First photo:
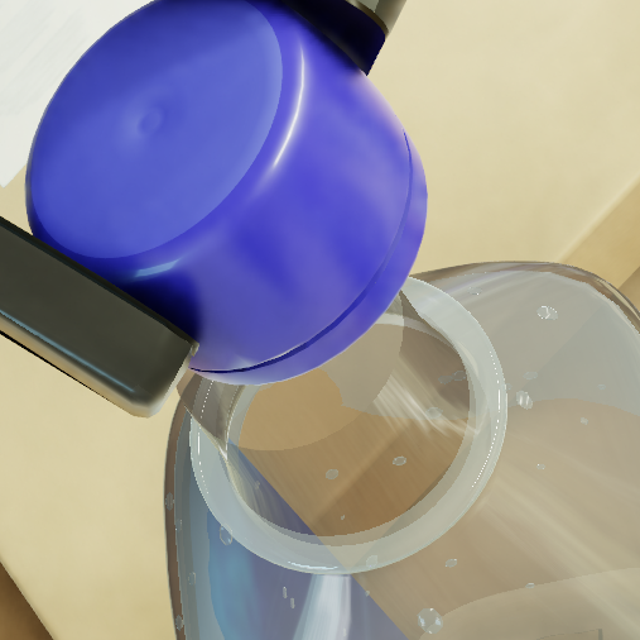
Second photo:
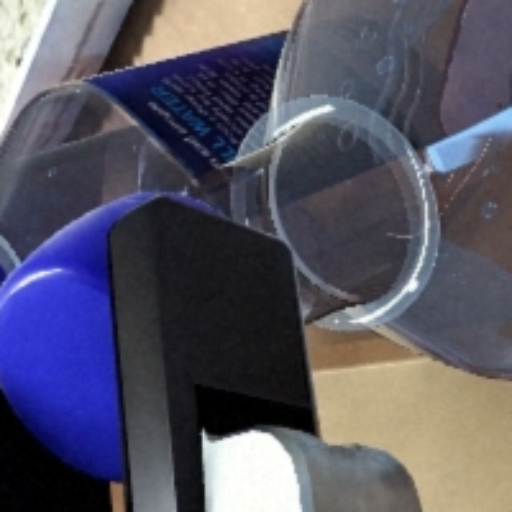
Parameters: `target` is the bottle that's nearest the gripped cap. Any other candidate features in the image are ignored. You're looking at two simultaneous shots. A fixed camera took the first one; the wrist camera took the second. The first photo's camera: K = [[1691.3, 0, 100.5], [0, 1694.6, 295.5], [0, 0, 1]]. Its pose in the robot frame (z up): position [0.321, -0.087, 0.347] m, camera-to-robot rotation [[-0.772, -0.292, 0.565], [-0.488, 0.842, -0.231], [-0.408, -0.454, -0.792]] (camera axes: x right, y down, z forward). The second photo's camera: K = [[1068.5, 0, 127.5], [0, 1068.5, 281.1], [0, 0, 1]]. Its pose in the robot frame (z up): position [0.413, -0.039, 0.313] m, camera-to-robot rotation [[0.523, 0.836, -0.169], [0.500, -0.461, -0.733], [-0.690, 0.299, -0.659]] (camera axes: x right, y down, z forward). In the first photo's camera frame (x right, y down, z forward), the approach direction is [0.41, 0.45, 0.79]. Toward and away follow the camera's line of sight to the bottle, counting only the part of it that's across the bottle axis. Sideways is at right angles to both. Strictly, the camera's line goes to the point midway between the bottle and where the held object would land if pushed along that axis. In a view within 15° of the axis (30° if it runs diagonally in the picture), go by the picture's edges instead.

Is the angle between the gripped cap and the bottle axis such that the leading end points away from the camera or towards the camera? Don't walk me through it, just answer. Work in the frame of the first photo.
Towards
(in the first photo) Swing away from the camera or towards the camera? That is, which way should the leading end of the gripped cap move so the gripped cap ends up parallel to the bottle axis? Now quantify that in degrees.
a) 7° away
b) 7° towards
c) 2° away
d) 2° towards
a
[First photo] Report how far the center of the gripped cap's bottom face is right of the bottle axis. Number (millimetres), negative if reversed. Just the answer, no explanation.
+5
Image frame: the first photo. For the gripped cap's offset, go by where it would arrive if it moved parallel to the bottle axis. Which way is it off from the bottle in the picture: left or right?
Right
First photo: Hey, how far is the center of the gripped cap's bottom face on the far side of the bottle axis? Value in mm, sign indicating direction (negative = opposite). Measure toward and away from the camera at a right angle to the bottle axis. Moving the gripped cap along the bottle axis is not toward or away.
+4
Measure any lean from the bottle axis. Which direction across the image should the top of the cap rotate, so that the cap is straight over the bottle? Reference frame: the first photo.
Right
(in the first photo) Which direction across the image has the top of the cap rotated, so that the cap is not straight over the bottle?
Left
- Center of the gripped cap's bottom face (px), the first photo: [286, 242]
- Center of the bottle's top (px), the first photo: [283, 336]
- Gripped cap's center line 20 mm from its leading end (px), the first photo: [163, 132]
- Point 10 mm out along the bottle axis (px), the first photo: [247, 287]
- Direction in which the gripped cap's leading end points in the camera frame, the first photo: [0.59, 0.43, 0.68]
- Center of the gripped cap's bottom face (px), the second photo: [180, 297]
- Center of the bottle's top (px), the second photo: [243, 254]
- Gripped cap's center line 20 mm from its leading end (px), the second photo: [92, 373]
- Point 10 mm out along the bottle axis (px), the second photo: [191, 278]
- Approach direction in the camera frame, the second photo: [0.69, -0.30, 0.66]
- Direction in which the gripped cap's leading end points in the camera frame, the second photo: [0.53, -0.42, 0.74]
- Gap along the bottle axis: 7 mm
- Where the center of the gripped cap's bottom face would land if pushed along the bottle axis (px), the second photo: [217, 280]
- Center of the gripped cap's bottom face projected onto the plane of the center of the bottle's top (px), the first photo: [311, 279]
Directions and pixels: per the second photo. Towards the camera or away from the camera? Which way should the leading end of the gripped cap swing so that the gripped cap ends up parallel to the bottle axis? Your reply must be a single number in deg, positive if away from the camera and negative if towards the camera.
-7
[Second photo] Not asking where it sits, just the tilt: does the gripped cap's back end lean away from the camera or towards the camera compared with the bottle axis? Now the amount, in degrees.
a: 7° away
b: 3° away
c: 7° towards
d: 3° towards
c
